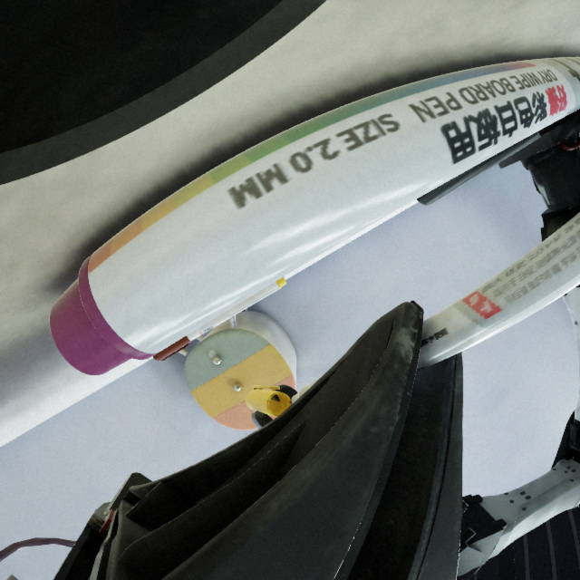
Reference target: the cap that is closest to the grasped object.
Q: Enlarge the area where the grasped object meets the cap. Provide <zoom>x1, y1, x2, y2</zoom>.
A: <zoom>230, 360, 330, 460</zoom>
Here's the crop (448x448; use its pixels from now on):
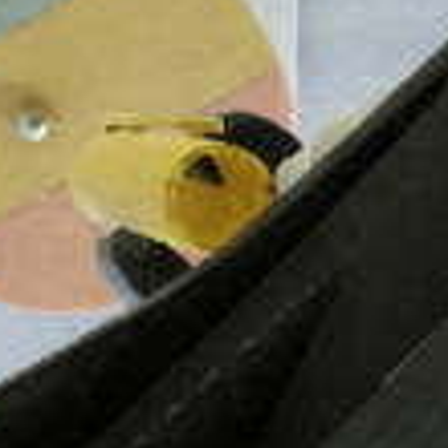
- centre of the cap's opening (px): [221, 199]
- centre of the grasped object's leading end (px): [270, 190]
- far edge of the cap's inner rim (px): [267, 206]
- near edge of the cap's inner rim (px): [173, 191]
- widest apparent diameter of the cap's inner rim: 97 px
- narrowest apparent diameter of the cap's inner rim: 94 px
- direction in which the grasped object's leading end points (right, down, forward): [-0.49, 0.49, 0.72]
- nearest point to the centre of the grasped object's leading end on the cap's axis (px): [244, 203]
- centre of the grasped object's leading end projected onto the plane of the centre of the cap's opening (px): [246, 187]
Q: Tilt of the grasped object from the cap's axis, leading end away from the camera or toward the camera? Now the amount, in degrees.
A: Unclear from this view: somewhere between 44° toward and 12° away. A closer look or another angle would help.
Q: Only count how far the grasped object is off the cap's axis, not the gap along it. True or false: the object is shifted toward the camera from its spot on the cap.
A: False
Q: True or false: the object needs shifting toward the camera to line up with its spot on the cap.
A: True
